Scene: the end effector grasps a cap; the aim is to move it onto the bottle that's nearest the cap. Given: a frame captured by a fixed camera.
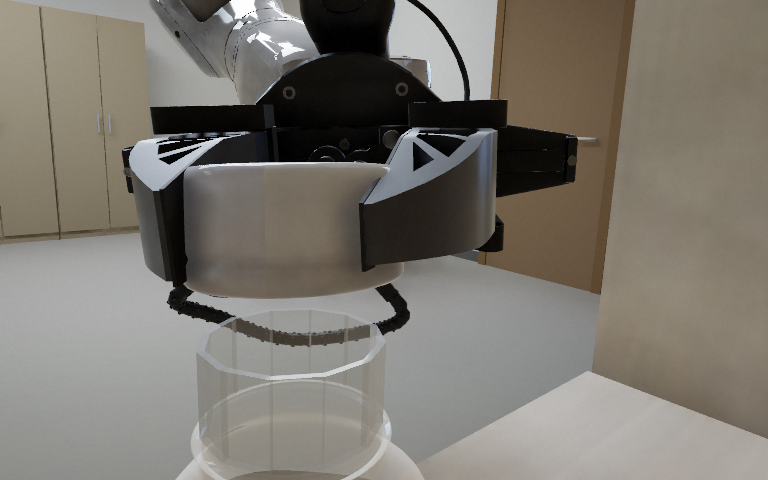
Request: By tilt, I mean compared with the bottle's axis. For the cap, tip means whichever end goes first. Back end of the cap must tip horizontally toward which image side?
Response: Right
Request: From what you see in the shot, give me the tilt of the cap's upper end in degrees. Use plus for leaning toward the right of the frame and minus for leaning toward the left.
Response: -2°
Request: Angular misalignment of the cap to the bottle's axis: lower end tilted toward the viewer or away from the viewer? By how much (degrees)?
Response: Toward, 5°
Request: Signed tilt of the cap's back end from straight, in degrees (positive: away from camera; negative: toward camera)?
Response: +5°
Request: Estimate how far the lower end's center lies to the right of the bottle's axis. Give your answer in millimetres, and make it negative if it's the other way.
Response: +0.4
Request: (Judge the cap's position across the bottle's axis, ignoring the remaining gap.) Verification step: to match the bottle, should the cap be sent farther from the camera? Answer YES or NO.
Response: NO
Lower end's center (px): (296, 275)
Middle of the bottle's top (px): (294, 337)
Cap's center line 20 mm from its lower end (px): (292, 169)
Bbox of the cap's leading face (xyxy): [181, 258, 403, 299]
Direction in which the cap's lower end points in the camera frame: [0.02, 0.99, 0.11]
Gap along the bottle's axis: 11.8 mm
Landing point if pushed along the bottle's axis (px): (296, 333)
